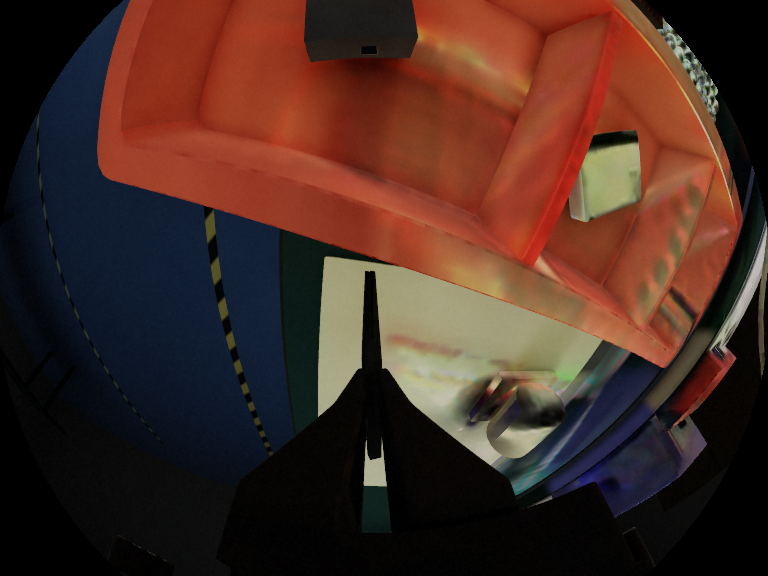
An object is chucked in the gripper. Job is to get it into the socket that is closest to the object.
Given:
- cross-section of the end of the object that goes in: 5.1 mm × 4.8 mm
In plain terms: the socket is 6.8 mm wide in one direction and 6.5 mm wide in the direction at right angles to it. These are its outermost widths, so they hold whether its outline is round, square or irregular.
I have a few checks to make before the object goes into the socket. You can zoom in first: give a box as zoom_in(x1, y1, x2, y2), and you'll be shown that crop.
zoom_in(190, 10, 600, 420)
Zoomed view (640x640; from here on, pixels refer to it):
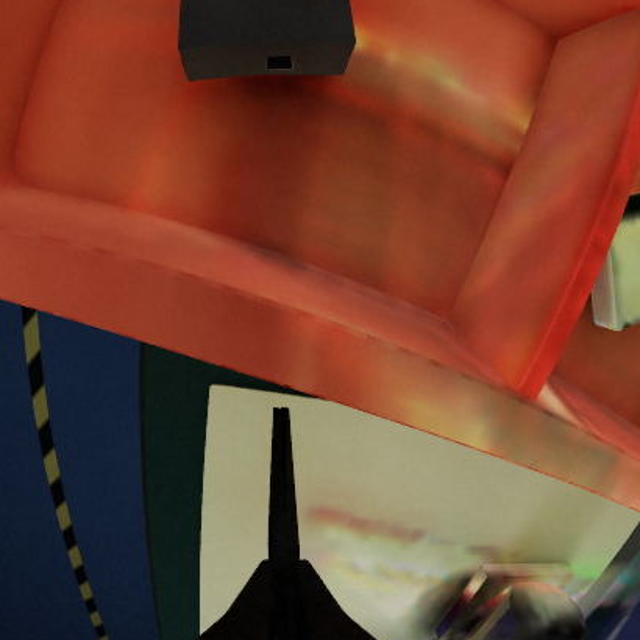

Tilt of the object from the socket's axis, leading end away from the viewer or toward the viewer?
Away

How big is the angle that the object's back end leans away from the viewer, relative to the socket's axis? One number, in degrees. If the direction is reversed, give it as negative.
-8

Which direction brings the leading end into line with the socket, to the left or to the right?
Right

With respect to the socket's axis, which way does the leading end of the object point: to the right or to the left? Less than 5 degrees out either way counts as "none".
none

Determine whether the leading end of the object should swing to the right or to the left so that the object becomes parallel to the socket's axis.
Left

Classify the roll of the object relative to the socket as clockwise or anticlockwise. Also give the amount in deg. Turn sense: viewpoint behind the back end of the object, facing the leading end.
Hard to tell from this view: probably between 33 degrees clockwise and 3 degrees anticlockwise. A closer look or another angle would help.

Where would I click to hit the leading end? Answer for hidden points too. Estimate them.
(281, 407)

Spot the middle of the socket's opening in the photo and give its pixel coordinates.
(279, 63)

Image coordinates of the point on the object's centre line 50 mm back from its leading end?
(284, 587)

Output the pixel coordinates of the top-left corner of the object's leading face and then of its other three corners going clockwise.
(272, 407), (283, 406), (289, 408), (278, 408)

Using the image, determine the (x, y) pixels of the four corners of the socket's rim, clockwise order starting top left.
(267, 57), (293, 56), (291, 68), (266, 69)

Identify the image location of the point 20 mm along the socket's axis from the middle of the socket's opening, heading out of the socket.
(283, 121)

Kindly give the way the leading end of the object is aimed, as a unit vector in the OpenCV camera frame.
[-0.01, -0.99, -0.13]

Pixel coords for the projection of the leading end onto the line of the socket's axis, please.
(303, 405)

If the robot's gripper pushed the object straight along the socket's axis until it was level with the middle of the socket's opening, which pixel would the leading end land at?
(258, 63)

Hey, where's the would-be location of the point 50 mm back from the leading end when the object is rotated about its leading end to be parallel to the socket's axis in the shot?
(295, 574)
